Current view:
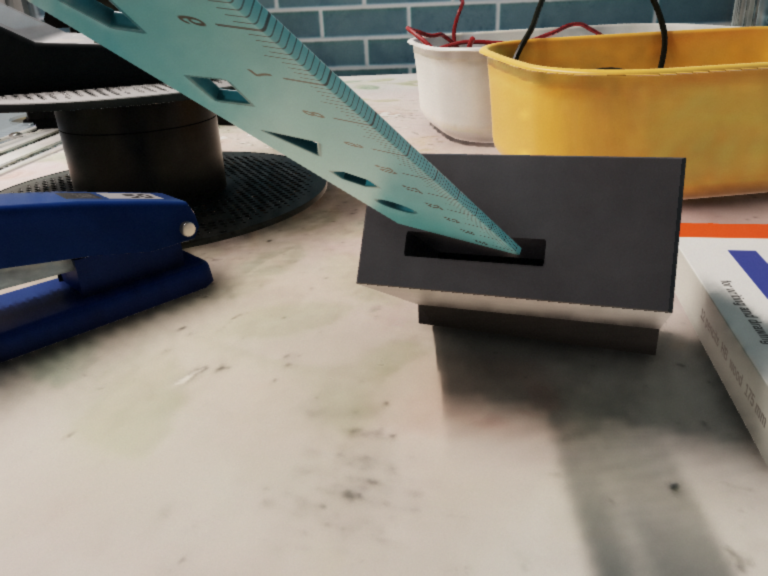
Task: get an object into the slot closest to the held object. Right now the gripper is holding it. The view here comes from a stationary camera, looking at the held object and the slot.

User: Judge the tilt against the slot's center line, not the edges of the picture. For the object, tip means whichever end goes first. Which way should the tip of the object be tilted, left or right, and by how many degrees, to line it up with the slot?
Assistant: Left, 3 degrees

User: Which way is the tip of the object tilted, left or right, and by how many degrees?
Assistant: Right, 3 degrees

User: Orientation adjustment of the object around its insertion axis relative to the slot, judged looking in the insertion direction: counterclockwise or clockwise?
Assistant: counterclockwise

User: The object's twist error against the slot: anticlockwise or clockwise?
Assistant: The twist error is clockwise.
